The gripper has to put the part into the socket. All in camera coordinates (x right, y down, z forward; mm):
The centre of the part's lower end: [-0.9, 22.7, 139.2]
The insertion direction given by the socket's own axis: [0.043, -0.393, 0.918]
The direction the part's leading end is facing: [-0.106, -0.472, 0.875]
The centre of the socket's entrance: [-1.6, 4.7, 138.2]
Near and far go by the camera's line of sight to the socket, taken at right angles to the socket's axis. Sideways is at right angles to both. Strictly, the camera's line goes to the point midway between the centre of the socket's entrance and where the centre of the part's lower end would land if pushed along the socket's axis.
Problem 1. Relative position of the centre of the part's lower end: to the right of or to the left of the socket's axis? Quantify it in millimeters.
right, 2.6 mm

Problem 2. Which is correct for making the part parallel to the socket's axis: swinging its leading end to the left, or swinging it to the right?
right

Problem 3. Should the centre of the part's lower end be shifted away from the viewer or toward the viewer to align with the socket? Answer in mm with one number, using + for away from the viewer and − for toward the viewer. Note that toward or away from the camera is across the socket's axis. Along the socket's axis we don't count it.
-16.7

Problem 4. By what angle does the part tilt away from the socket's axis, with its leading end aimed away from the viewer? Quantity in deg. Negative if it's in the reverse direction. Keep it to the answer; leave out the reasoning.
-4.3
